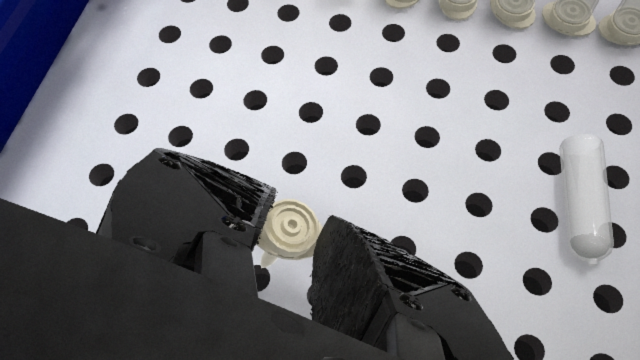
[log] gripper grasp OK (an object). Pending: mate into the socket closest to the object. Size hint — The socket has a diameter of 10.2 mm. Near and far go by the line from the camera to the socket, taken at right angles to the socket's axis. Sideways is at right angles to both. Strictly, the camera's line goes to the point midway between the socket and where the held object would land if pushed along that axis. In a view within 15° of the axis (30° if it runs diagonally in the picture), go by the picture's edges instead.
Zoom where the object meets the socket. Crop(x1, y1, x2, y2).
crop(210, 220, 310, 320)
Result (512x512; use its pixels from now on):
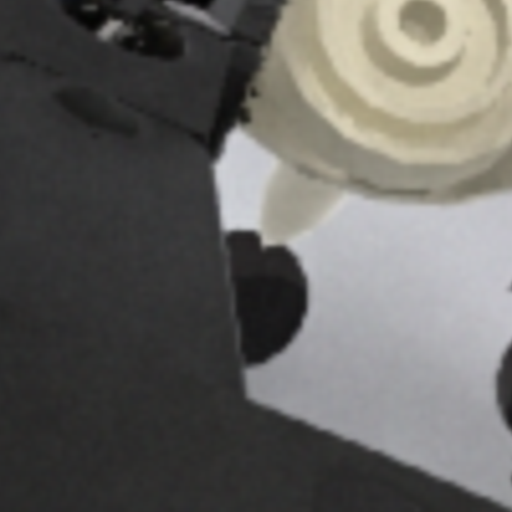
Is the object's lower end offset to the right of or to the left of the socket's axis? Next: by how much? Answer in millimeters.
Right, 3.1 mm
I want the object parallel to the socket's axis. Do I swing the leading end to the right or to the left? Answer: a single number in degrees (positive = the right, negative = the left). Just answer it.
20
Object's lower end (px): (262, 246)
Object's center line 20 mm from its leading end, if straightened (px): (221, 150)
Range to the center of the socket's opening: 21.4 cm
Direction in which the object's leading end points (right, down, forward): [-0.32, 0.46, 0.83]
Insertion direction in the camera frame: [0.04, 0.43, 0.90]
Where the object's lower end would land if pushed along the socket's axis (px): (283, 294)
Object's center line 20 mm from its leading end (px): (338, 139)
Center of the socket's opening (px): (237, 298)
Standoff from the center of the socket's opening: 11.6 mm
